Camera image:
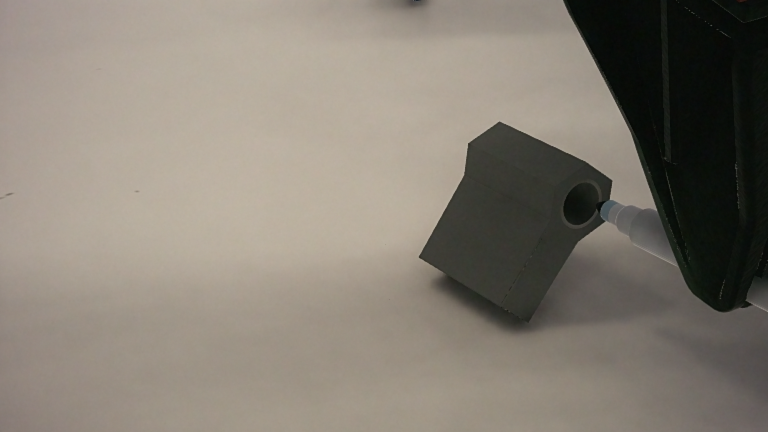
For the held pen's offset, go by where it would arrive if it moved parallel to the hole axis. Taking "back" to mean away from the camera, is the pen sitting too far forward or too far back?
too far forward
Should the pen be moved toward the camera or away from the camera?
away from the camera
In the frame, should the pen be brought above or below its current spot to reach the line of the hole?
Below
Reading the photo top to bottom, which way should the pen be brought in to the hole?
Toward the bottom
